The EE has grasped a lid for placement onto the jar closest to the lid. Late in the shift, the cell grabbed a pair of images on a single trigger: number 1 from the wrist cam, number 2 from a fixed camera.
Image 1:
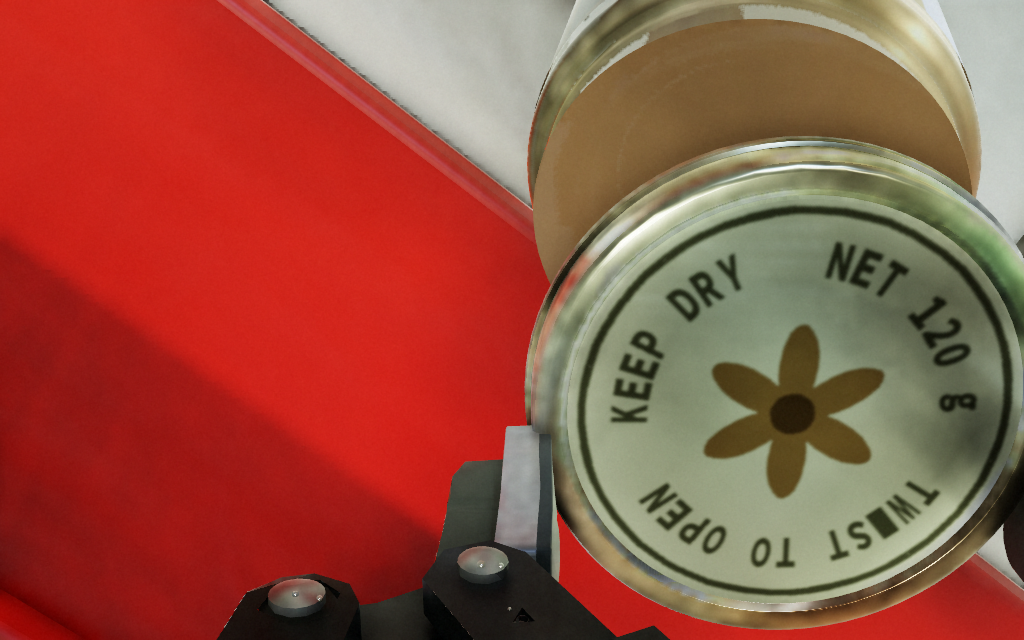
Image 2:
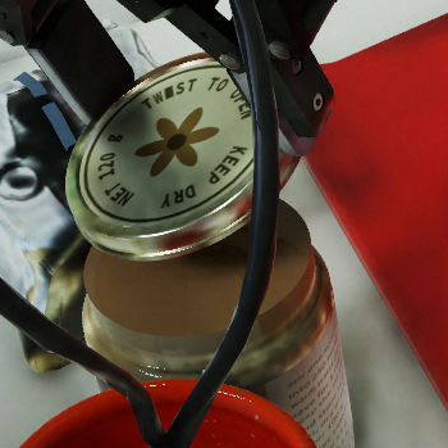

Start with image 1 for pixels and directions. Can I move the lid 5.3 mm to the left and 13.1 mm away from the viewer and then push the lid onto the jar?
No. That move goes the wrong way. Swing the lid's rear end 10.1° to the left and 12.7° away from the viewer, pivoting on its leading end. Move the lid 5.3 mm to the left and 13.1 mm toward the viewer. Then push it straight on.
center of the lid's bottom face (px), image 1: (780, 389)
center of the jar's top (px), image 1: (743, 227)
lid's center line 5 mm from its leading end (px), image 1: (787, 404)
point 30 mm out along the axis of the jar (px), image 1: (741, 337)
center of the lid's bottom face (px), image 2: (188, 161)
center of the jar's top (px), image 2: (196, 257)
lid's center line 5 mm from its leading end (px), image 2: (181, 149)
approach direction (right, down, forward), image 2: [0.21, 0.71, 0.67]
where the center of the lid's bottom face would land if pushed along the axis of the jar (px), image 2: (202, 226)
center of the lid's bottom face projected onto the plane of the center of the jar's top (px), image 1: (778, 297)
